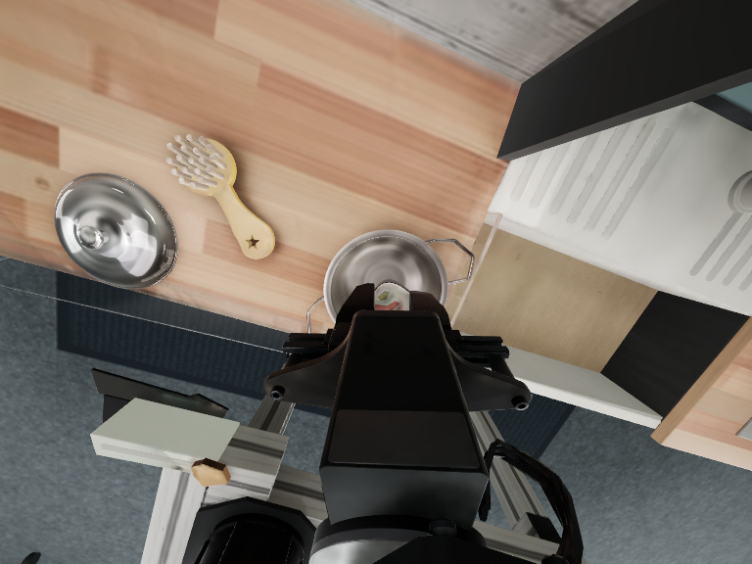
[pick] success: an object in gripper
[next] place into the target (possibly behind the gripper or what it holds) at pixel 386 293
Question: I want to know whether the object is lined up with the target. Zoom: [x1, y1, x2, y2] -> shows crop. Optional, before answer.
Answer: [270, 180, 470, 380]
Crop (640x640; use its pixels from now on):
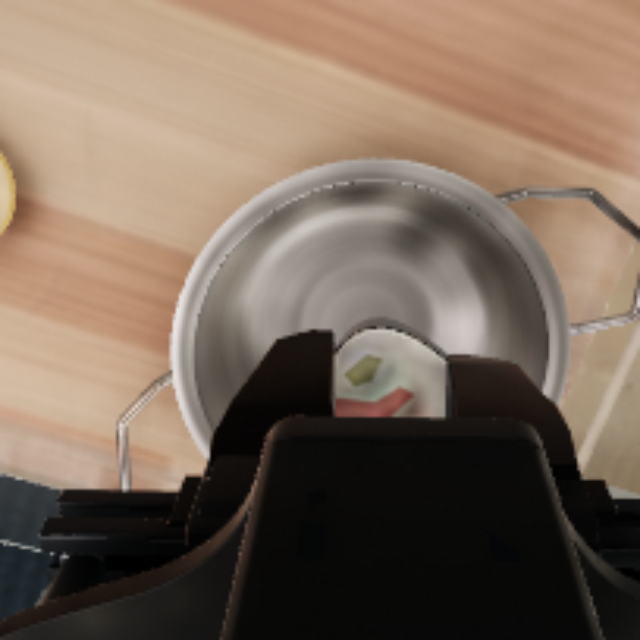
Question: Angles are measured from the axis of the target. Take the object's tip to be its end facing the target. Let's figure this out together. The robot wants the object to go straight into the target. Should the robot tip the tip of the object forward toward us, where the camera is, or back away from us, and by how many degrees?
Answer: Forward toward us, 12 degrees.
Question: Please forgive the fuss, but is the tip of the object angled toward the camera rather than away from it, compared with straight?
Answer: No
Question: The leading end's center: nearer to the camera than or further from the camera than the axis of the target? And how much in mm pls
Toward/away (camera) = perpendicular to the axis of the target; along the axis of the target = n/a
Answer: 0 mm
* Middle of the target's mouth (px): (372, 363)
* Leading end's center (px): (383, 400)
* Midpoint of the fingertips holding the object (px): (389, 396)
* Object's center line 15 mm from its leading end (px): (383, 415)
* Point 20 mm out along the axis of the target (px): (379, 394)
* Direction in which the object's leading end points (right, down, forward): [0.05, -0.10, 0.99]
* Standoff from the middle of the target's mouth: 23 mm
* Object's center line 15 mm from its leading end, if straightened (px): (389, 430)
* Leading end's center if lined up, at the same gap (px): (380, 399)
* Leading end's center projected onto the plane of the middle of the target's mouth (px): (374, 364)
